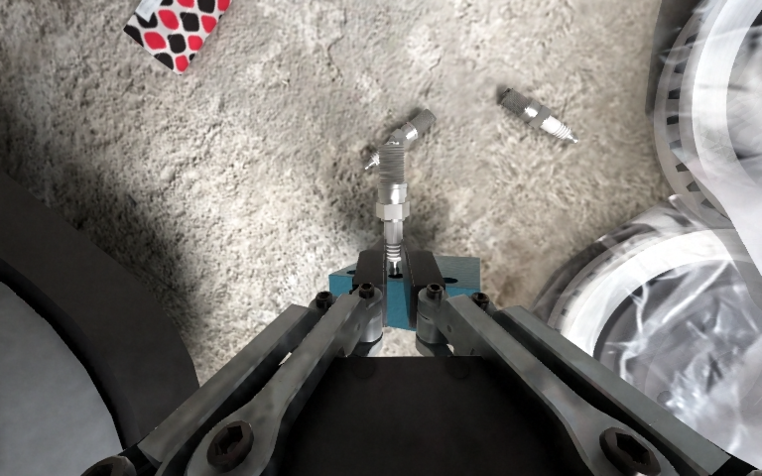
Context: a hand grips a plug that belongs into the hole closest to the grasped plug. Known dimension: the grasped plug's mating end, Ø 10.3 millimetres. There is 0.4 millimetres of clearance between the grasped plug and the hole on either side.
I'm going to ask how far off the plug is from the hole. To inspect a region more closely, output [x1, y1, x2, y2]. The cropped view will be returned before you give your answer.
[340, 200, 440, 300]
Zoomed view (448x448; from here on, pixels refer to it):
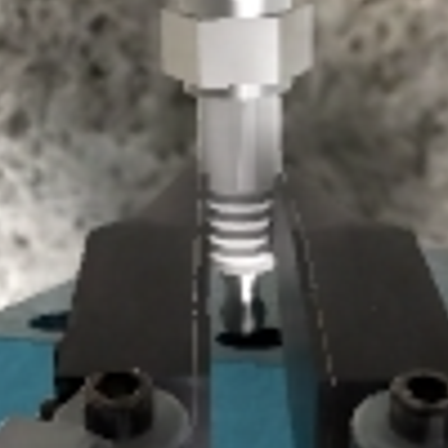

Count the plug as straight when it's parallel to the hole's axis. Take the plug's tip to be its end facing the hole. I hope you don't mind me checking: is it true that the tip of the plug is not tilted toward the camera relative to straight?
Yes

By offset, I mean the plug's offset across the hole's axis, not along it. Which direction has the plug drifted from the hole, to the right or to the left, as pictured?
It has drifted to the left.

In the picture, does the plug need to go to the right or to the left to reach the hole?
It needs to go to the right.
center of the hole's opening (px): (255, 337)
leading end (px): (243, 324)
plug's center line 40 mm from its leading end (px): (236, 38)
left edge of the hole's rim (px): (215, 338)
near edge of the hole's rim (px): (256, 349)
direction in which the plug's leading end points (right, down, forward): [0.04, 0.94, 0.33]
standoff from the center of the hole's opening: 2.0 mm
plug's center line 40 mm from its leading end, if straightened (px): (235, 32)
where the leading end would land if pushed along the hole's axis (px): (244, 338)
